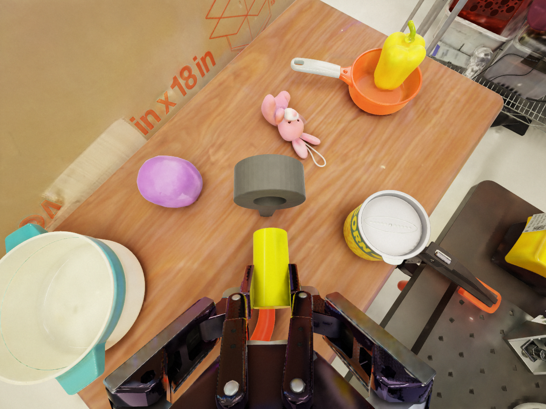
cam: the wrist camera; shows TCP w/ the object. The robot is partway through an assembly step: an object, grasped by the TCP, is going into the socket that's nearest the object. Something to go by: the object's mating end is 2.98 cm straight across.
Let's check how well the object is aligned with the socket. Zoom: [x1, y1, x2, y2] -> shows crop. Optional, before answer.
[180, 150, 380, 350]
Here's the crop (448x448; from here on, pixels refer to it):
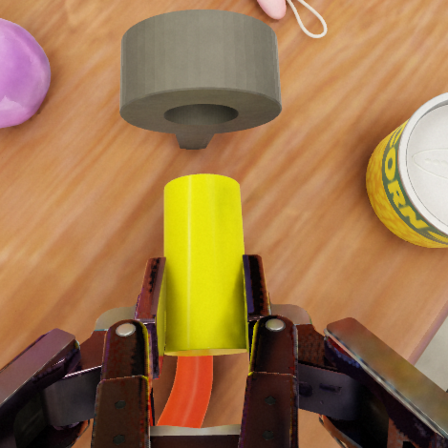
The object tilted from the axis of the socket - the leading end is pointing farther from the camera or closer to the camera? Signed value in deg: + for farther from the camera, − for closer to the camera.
13
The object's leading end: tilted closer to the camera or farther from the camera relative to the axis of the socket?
farther
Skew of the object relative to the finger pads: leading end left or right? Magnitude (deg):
1° left
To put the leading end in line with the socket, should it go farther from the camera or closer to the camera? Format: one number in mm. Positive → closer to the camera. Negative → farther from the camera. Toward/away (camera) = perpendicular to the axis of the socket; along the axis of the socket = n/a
-2
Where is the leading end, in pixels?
[201, 187]
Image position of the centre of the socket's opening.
[201, 115]
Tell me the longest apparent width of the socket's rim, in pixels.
75
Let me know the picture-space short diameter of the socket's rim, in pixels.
21
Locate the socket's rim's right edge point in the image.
[238, 114]
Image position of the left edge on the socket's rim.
[163, 116]
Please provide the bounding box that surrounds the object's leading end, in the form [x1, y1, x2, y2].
[164, 173, 239, 200]
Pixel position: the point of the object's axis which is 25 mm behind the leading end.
[204, 251]
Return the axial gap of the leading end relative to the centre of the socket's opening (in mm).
30
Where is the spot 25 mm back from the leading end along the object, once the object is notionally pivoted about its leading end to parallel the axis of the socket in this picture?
[203, 253]
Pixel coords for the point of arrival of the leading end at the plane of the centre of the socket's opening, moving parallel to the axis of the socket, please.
[200, 114]
